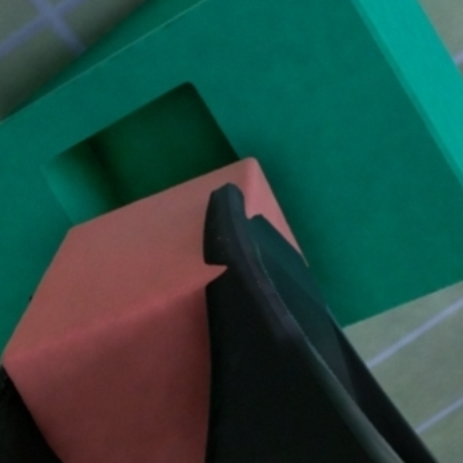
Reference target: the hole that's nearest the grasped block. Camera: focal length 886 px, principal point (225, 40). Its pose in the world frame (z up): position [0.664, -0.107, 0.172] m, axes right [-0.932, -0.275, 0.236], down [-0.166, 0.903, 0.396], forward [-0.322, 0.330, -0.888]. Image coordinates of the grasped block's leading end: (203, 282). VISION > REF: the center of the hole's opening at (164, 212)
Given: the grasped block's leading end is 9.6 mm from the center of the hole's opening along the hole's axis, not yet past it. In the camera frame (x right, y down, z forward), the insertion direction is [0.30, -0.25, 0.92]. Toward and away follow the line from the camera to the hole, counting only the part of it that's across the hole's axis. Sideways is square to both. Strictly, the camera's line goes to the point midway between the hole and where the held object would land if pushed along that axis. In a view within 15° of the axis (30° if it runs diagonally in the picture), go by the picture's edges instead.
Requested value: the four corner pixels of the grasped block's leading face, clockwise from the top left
(64, 229), (254, 154), (341, 335), (156, 398)
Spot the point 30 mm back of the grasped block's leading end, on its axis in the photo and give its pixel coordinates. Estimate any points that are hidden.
(178, 401)
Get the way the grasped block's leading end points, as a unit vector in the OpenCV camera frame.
[0.09, -0.27, 0.96]
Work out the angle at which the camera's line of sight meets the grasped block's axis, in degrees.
32°
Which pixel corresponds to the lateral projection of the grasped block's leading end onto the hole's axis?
(143, 236)
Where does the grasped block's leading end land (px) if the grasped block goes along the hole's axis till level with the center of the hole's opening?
(220, 255)
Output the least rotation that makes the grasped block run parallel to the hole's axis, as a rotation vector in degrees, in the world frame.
[-2, 12, 1]
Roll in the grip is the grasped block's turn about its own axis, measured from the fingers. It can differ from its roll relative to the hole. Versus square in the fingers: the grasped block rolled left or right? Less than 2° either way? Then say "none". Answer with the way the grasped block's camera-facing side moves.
right
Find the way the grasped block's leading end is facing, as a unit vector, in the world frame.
[-0.34, 0.05, -0.94]
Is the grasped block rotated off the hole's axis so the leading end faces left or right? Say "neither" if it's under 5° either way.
left
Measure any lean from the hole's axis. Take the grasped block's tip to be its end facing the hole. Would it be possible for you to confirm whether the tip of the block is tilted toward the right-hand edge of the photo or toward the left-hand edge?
It is tilted toward the left-hand edge.
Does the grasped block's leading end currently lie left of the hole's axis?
no
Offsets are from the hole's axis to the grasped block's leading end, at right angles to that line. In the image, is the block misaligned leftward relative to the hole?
No
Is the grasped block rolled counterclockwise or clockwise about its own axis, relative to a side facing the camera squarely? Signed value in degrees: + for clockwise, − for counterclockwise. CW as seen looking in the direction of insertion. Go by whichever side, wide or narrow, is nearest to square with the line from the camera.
-35
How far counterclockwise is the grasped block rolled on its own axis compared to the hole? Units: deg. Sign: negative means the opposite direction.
-8
